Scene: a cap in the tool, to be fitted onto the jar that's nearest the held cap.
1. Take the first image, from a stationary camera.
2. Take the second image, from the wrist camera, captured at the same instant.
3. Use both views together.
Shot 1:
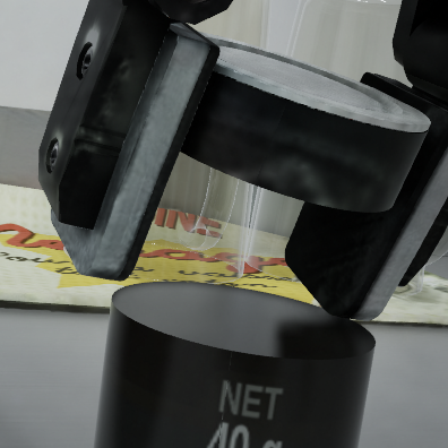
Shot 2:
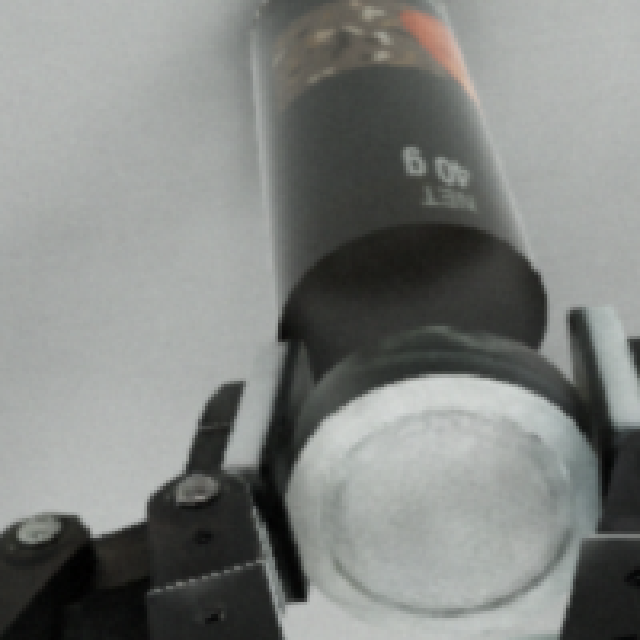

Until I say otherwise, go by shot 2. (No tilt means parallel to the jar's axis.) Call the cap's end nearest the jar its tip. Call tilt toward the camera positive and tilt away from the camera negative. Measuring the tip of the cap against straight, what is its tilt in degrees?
-15°
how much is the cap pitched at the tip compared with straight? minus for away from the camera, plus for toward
-15°
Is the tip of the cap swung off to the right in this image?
Yes.
